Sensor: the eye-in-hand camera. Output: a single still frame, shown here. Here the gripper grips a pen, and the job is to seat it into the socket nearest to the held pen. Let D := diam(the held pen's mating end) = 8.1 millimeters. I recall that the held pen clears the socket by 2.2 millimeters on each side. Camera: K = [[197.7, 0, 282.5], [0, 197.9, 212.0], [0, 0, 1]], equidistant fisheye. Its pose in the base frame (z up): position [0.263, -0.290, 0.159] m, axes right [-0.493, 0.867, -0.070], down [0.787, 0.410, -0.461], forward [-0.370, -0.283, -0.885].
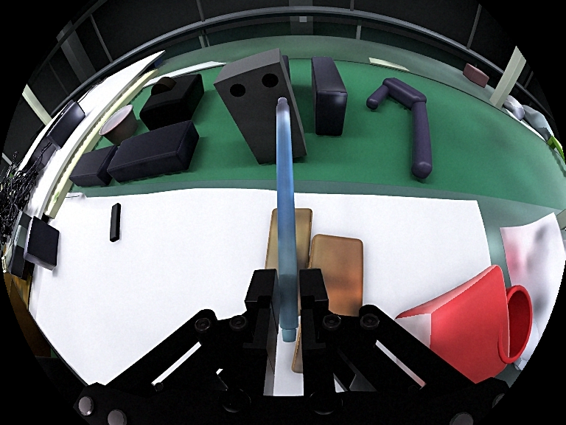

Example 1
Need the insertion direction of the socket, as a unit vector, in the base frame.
[-0.86, -0.51, 0.00]
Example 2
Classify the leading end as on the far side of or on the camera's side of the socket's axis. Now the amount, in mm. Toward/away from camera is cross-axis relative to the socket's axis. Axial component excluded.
Far side, 1.2 mm
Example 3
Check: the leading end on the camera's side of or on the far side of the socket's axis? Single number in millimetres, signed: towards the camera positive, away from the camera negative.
-1.2
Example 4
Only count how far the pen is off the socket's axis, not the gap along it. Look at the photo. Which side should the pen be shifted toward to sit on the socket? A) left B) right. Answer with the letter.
A
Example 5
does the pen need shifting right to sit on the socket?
no
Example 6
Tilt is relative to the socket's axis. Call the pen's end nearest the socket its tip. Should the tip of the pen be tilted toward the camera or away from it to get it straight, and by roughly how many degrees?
Away from the camera, 10°
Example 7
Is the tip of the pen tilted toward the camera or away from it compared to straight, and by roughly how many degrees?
Toward the camera, 10°
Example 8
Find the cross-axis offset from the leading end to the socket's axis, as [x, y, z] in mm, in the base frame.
[4.4, -7.4, 2.1]
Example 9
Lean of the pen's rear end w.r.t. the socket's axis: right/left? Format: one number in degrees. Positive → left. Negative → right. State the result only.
-1
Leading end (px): (282, 100)
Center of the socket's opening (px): (270, 80)
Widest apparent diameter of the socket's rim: 17 px
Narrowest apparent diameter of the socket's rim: 14 px
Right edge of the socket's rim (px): (278, 80)
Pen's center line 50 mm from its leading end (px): (284, 165)
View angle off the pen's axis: 40°
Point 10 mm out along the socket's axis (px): (269, 86)
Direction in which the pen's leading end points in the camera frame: [-0.02, -0.95, 0.30]
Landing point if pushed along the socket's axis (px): (281, 82)
